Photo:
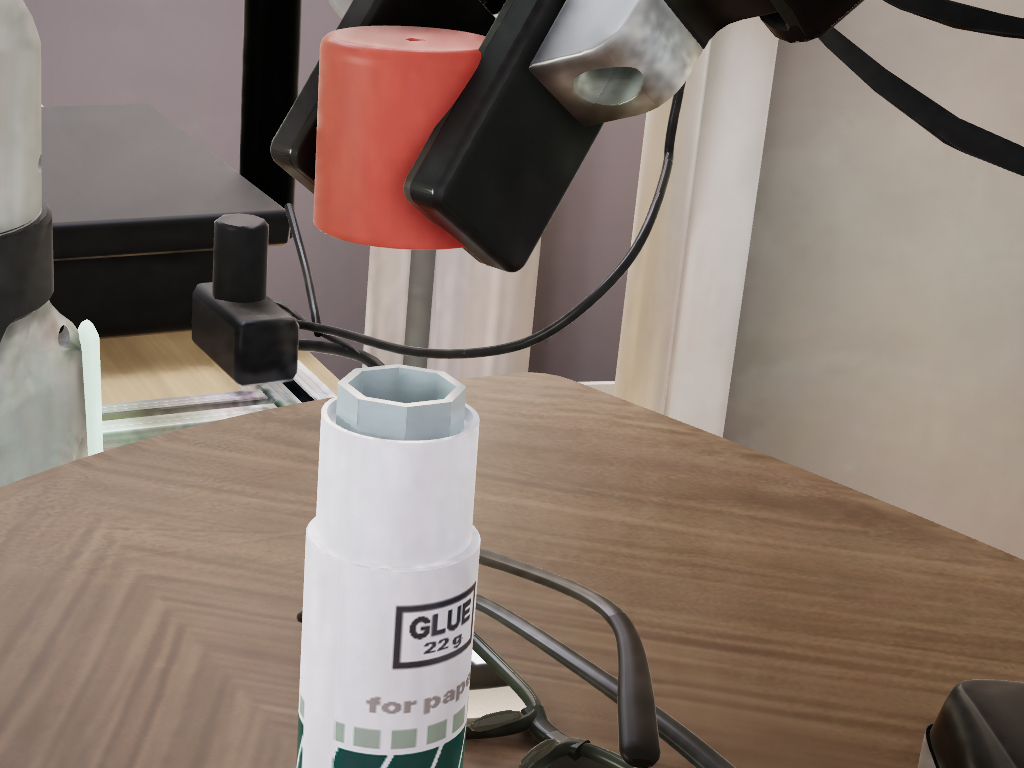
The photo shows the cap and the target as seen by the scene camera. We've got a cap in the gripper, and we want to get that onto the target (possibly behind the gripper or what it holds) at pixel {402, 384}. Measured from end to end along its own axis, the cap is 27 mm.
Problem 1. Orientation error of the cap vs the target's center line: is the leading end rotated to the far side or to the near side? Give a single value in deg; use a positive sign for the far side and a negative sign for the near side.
0

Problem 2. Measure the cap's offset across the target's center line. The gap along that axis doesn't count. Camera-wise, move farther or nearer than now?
Farther

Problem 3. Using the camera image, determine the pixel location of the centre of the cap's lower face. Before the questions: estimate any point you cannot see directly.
(406, 226)

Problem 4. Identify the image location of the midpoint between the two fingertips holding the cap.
(390, 213)

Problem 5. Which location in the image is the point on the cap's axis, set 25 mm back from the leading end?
(415, 49)

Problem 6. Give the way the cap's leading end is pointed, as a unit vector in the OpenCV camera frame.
[-0.06, 0.95, 0.32]

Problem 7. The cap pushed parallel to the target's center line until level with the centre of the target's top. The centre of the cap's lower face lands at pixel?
(397, 389)

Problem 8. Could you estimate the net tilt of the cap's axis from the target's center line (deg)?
1°
